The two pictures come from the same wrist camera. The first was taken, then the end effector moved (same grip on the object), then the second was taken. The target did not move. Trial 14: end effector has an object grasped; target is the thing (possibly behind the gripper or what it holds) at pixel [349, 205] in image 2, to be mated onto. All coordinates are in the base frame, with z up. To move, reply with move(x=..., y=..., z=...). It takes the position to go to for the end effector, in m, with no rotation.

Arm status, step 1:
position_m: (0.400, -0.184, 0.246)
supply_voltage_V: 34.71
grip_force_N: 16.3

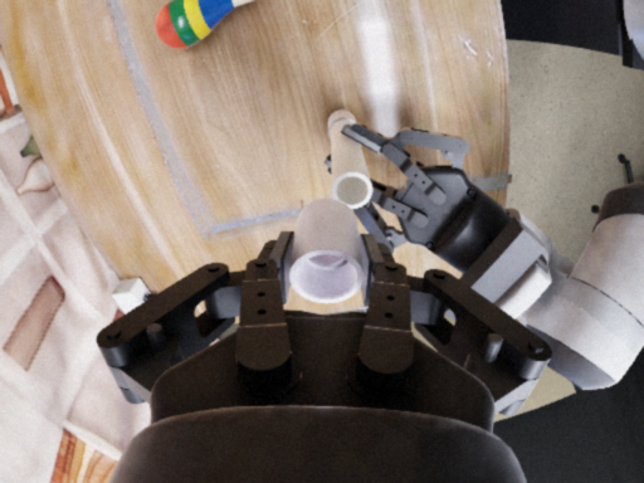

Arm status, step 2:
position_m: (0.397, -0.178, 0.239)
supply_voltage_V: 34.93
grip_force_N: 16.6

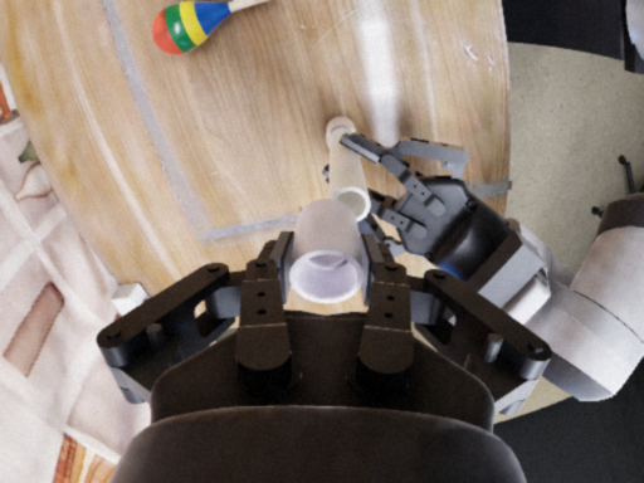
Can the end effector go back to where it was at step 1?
move(x=0.400, y=-0.184, z=0.246)
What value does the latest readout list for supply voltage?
34.93 V
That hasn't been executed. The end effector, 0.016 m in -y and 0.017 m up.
move(x=0.397, y=-0.194, z=0.256)
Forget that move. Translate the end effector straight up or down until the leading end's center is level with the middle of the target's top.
move(x=0.397, y=-0.178, z=0.213)
